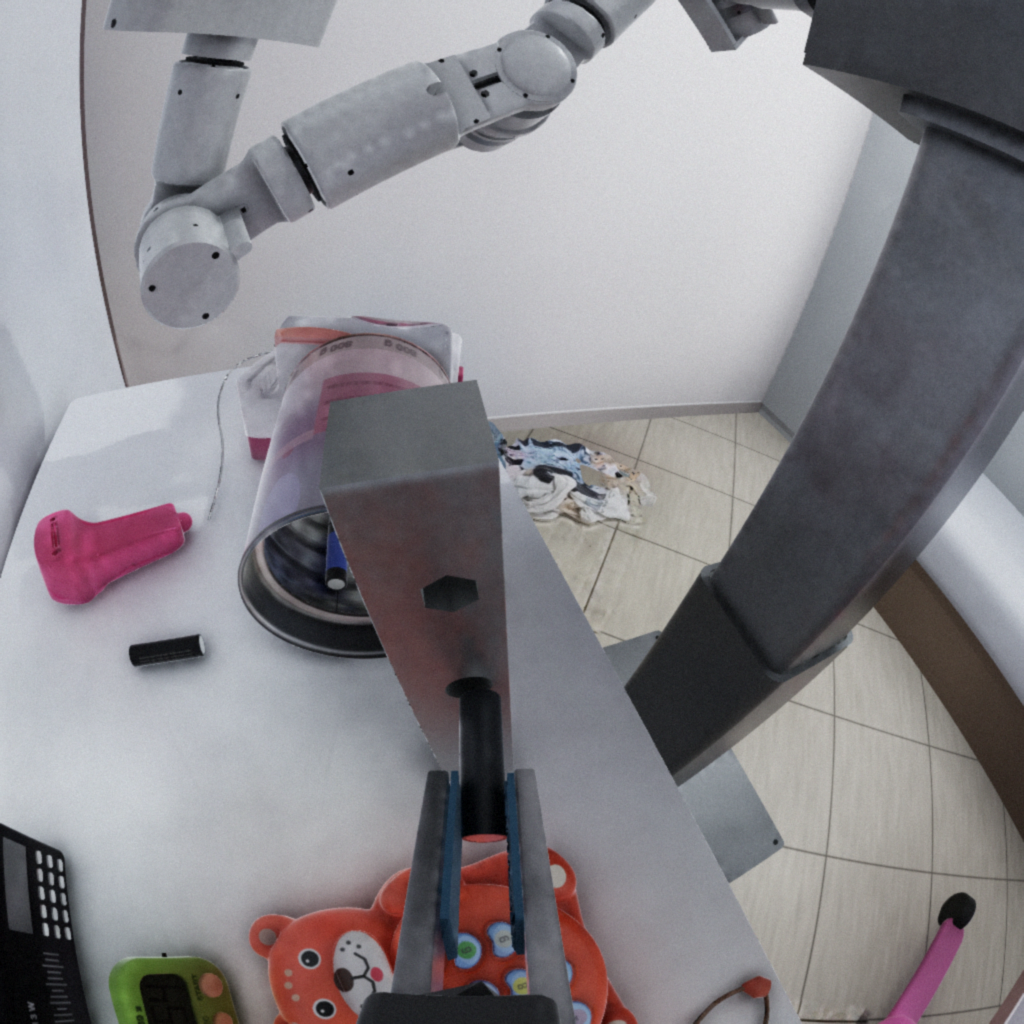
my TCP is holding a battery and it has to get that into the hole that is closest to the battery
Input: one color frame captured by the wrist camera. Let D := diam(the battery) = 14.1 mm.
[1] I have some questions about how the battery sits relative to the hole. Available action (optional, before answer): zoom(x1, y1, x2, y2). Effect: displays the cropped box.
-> zoom(390, 640, 580, 830)
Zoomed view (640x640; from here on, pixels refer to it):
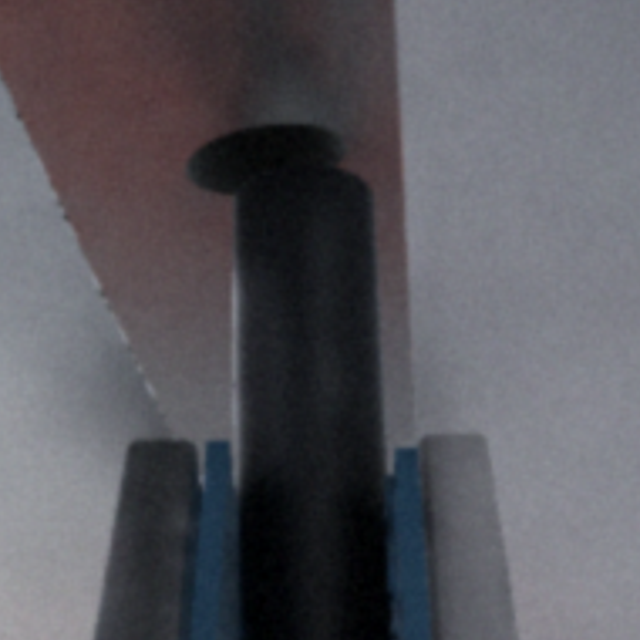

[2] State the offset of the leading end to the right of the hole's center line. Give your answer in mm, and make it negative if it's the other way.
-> 3.3

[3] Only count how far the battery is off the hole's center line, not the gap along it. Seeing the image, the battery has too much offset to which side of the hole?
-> The right

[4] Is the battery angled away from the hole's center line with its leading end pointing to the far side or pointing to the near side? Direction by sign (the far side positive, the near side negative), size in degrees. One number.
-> 3

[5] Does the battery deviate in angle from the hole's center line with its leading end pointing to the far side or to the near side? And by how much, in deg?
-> 3 degrees to the far side

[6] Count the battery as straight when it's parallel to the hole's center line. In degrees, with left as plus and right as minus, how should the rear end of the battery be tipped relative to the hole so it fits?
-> -8°

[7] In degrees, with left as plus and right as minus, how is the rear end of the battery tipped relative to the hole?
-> +8°

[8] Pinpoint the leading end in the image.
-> [303, 183]

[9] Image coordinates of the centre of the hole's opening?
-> [266, 160]

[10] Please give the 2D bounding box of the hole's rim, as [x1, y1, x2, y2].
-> [185, 123, 345, 195]

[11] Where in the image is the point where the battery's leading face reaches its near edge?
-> [298, 151]

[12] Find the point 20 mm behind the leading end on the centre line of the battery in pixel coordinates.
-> [308, 363]

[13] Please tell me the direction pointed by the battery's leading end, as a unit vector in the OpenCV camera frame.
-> [-0.06, -0.67, 0.74]

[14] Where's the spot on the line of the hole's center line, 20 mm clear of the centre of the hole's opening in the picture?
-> [298, 341]

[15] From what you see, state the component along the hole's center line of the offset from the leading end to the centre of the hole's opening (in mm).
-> 2.9

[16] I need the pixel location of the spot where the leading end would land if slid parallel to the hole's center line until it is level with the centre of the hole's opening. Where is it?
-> [298, 158]
